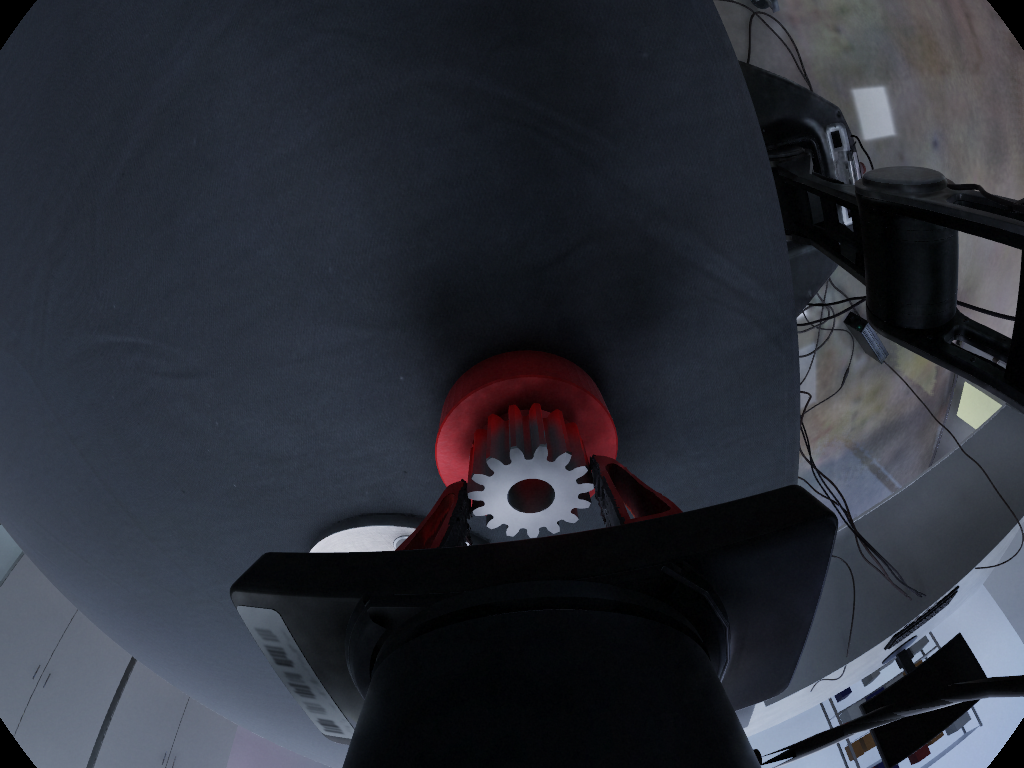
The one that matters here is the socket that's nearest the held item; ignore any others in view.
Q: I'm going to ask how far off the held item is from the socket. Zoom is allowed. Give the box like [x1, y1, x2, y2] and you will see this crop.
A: [430, 310, 650, 530]
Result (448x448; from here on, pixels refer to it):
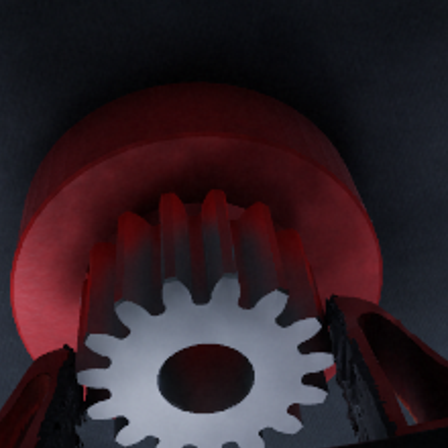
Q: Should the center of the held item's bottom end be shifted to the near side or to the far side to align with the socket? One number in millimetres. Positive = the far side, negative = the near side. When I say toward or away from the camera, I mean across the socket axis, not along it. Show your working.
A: Leading end at [198, 286], socket at [198, 302]
Gap along the axis ≈ 3.0 mm
Pushed straight in, it lands at [196, 277]
Its miss has a component of 25.2 px to the near side
Scale that way ≈ 4.18 px/mm
Offset = 25.2 / 4.18 = 6.0 mm
Final answer: +6.0
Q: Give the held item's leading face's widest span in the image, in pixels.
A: 226 px
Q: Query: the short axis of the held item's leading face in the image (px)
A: 181 px
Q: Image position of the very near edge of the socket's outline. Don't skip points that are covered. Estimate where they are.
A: [187, 202]
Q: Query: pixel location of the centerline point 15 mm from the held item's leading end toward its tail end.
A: [202, 338]
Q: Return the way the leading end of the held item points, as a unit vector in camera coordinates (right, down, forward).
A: [-0.02, -0.47, 0.88]
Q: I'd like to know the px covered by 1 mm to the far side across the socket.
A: 4.1
